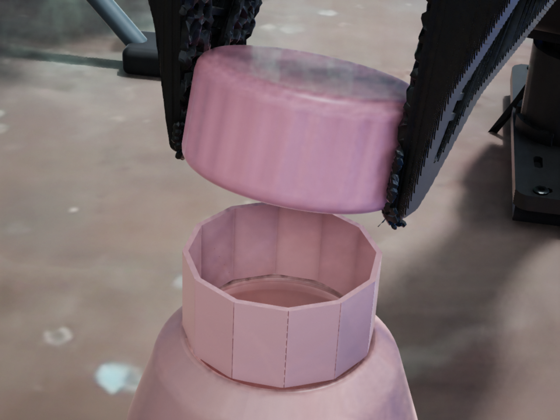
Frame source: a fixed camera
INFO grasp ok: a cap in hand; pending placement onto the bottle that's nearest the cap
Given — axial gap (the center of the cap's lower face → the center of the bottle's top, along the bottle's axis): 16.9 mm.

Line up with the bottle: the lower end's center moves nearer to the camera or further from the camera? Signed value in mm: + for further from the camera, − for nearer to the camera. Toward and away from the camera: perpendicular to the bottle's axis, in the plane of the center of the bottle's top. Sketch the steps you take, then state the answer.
Lower end at (292, 176), bottle at (282, 251)
Gap along the axis ≈ 16.9 mm
Pushed straight on, it lands at (288, 237)
Its miss has a component of 14.7 px further from the camera
Scale that way ≈ 2.25 px/mm
Offset = 14.7 / 2.25 = 6.5 mm
=> -6.5

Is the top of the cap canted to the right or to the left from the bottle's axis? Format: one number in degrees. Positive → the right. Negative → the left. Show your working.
Lower end at (292, 176)
20 mm back along its center line: (308, 95)
If it were straight, that would be at (296, 100)
The difference has a component of 11.8 px to the right
At about 4.36 px/mm, that's 11.8 / 4.36 = 2.7 mm
Its top leans asin(2.7 / 20) = 8° that way, so its lower end points to the left
=> +8

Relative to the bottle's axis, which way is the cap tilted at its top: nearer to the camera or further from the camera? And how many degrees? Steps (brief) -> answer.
If it were straight, the cap would be seen about 61° from end-on
It's seen about 73° from end-on
Its top leans 73 - 61 = 12° further from the camera, so its lower end points nearer to the camera
=> further, 12°
